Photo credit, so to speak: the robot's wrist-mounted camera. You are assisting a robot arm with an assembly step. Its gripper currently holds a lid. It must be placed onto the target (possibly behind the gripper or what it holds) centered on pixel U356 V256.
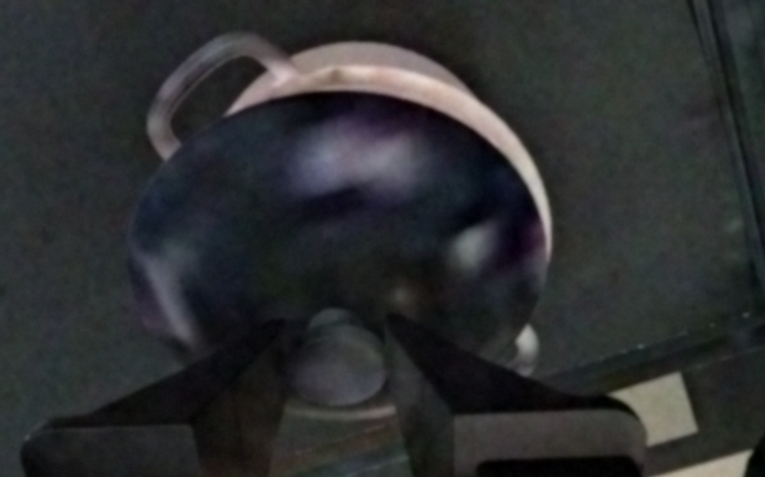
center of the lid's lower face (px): (335, 279)
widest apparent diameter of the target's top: 384 px
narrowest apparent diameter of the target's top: 338 px
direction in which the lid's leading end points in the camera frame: [0.02, -0.61, 0.80]
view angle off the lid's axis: 40°
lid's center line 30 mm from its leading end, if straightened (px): (333, 341)
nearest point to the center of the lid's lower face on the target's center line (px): (356, 277)
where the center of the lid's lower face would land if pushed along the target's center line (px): (336, 259)
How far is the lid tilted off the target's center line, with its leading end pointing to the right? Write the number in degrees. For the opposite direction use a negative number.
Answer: -2
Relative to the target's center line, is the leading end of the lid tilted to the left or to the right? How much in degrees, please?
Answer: left, 2°
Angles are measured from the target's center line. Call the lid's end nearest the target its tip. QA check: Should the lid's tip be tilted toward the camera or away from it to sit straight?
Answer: The tip should be tilted 10° away from the camera.
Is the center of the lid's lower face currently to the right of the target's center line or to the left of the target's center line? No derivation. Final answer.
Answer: left
